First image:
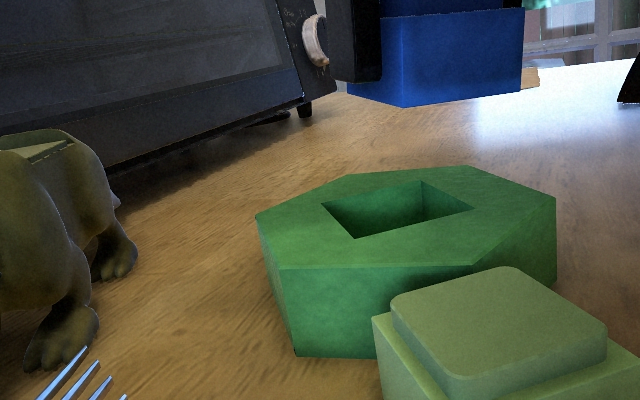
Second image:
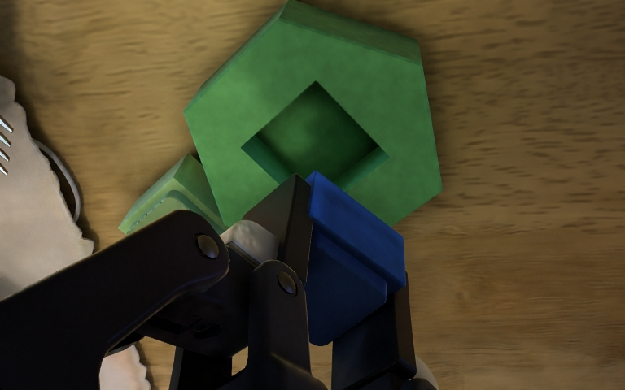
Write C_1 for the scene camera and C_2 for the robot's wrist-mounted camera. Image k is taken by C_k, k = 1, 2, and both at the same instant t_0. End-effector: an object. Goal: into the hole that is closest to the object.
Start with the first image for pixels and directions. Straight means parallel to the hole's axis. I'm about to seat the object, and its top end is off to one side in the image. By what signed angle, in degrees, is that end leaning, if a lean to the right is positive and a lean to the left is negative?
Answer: 5°

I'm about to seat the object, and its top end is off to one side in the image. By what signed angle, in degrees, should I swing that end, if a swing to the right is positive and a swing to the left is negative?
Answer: -5°

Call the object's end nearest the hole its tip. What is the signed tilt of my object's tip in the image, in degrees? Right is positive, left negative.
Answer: -5°

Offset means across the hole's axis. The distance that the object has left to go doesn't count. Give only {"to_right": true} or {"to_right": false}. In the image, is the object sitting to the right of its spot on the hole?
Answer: {"to_right": true}

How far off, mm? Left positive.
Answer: -12.6 mm
